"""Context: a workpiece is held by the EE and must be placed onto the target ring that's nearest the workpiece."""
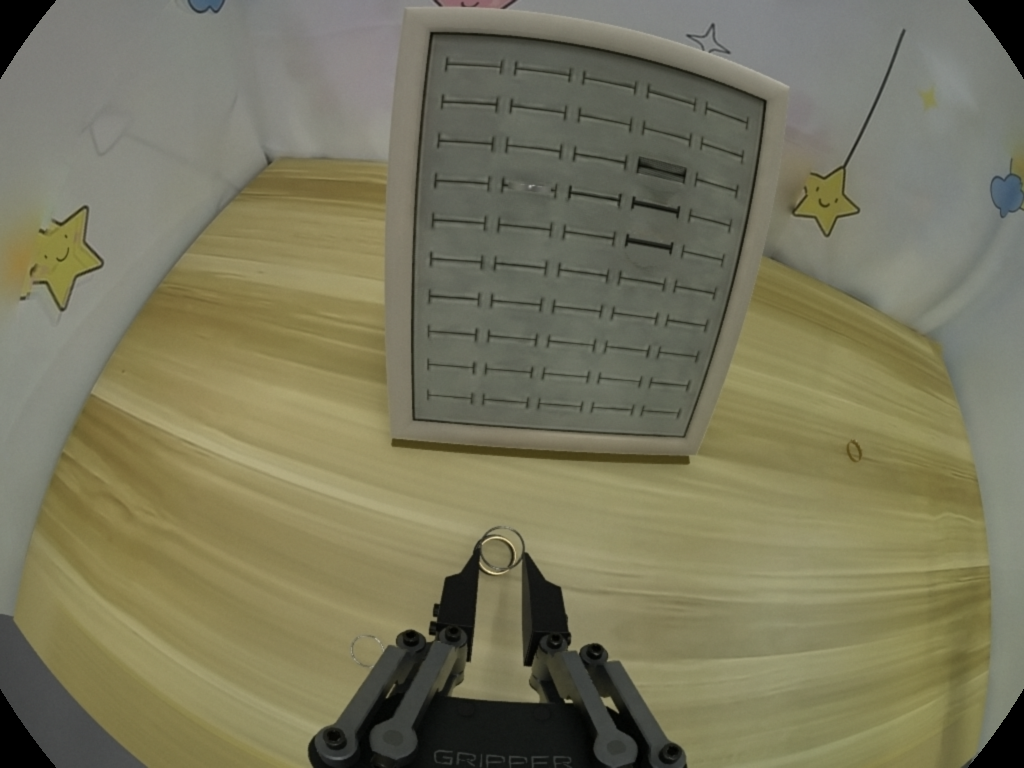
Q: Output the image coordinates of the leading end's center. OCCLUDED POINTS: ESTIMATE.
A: (502, 548)

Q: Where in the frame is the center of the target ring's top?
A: (497, 555)

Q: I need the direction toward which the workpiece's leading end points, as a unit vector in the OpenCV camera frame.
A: [-0.07, 0.30, 0.95]

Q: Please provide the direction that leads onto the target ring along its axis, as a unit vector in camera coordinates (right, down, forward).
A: [-0.11, 0.51, 0.85]

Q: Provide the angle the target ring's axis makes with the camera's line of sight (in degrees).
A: 8°

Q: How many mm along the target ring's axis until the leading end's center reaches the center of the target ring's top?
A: Can't tell exactly from nearly end-on: about 25 to 49 mm. A look from the side would help.

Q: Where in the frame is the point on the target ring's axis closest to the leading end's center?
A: (502, 547)

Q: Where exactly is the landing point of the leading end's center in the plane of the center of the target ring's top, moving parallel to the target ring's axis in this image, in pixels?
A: (496, 555)
